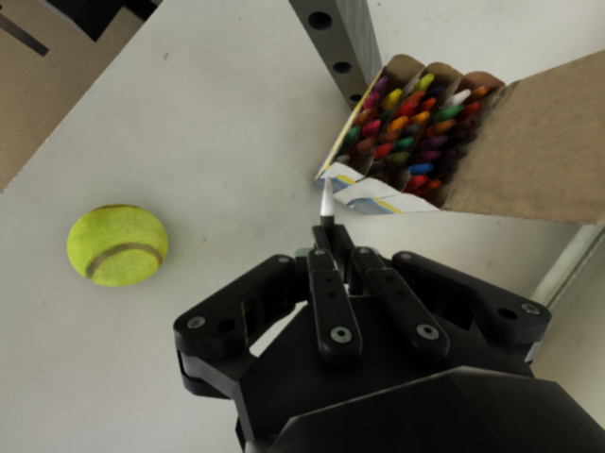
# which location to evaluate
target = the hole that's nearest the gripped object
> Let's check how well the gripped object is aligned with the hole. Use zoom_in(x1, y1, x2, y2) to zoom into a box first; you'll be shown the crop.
zoom_in(190, 0, 440, 250)
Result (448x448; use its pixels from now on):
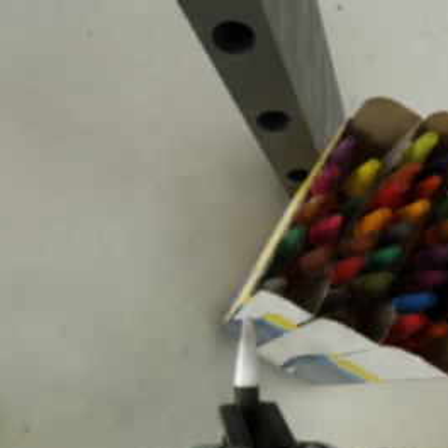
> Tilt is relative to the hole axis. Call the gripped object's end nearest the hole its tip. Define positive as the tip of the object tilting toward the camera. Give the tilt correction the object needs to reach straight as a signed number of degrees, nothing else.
-8
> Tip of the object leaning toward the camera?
Yes
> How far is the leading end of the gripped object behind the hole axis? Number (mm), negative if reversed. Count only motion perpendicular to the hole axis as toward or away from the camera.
-5.1
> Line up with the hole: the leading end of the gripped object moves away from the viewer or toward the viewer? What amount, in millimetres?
away, 5.1 mm
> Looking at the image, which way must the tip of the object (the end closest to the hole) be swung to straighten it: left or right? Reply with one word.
right
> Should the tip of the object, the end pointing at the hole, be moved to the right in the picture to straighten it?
Yes
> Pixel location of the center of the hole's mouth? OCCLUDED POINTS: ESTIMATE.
(273, 121)
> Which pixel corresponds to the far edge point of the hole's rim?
(272, 131)
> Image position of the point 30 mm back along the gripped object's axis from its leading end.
(246, 399)
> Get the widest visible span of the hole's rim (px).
35 px
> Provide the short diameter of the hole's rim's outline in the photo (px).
20 px
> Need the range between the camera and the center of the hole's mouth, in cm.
20.6 cm
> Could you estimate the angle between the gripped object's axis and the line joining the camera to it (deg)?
88°
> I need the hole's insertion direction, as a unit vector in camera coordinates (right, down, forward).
[0.13, -0.99, -0.01]
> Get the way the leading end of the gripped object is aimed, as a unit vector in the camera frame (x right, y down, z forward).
[0.00, -0.99, -0.14]
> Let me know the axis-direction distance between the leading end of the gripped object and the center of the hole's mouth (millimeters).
72.5 mm
